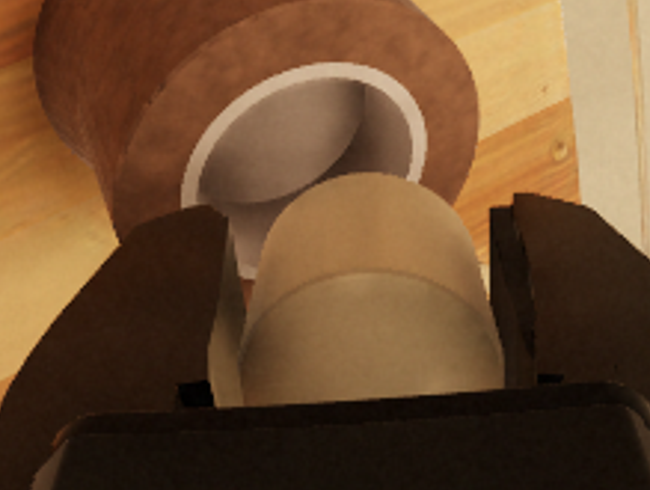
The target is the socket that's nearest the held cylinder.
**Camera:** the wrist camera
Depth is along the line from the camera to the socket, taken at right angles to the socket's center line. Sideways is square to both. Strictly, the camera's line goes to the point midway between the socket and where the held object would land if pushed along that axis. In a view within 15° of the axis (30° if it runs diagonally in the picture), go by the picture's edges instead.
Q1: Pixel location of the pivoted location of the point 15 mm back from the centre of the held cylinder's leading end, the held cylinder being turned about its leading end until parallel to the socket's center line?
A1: (419, 350)

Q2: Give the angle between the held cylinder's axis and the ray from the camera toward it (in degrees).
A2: 25

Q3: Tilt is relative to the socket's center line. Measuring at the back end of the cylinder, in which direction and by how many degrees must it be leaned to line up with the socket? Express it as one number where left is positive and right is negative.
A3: -13°

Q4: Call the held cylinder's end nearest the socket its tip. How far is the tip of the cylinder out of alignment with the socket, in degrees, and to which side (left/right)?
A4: 13 degrees, right

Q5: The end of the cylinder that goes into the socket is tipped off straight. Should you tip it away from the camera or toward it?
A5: toward

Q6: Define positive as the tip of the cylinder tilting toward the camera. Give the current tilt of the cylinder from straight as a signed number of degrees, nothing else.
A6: -28

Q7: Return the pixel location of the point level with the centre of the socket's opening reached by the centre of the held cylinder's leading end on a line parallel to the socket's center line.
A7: (309, 181)

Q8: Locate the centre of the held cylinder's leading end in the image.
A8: (368, 273)

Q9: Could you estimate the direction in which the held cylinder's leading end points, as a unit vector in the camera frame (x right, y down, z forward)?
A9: [-0.05, -0.38, 0.93]

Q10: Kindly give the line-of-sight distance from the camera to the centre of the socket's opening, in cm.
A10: 14.0 cm

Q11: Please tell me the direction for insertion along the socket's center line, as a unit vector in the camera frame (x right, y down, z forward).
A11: [-0.44, -0.60, 0.67]

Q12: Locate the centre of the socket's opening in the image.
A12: (308, 179)

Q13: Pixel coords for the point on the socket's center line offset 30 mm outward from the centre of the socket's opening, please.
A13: (395, 313)
